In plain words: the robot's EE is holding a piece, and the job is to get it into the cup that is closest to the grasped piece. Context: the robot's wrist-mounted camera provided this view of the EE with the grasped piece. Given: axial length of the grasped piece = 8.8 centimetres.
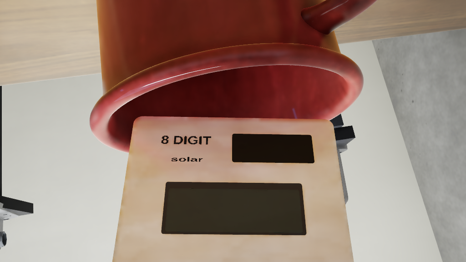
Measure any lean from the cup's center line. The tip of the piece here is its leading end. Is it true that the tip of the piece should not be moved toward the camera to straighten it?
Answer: No
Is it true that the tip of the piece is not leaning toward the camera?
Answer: Yes
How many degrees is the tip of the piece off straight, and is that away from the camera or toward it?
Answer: 14°, away from the camera
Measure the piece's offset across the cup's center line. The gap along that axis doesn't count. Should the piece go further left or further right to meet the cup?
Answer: left
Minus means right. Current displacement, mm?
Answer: -1.8 mm
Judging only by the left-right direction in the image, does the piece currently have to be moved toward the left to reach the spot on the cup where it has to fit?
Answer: Yes
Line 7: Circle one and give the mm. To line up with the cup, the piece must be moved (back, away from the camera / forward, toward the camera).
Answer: Back, away from the camera, 22.3 mm
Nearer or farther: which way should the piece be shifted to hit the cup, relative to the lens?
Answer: Farther
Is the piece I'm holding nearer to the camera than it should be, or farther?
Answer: It's nearer than it should be.
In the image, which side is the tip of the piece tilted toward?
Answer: Right
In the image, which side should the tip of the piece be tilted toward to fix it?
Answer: Left
